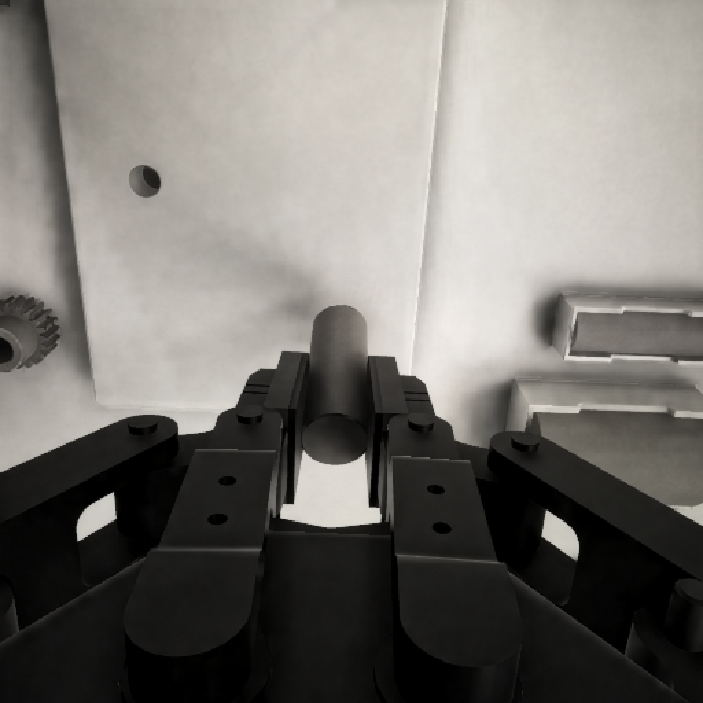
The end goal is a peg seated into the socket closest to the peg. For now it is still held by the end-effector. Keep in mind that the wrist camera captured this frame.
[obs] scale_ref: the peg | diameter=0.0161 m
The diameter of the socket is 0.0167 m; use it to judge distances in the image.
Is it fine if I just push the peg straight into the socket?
No. Tilt the peg's back end 11° nearer to the camera, pivoting on its leading end. Move the peg 6.1 mm further from the camera. Then slide it straight in.
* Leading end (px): x=340, y=327
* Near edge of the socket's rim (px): x=340, y=304
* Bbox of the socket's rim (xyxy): [313, 305, 366, 353]
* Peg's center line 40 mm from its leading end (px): x=335, y=415
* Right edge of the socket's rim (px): x=366, y=330
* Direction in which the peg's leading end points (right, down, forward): [0.01, -0.56, 0.83]
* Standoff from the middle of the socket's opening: 14.0 mm
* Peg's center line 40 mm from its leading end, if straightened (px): x=338, y=389
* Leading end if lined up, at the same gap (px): x=339, y=347
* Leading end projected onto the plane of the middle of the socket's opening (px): x=340, y=311
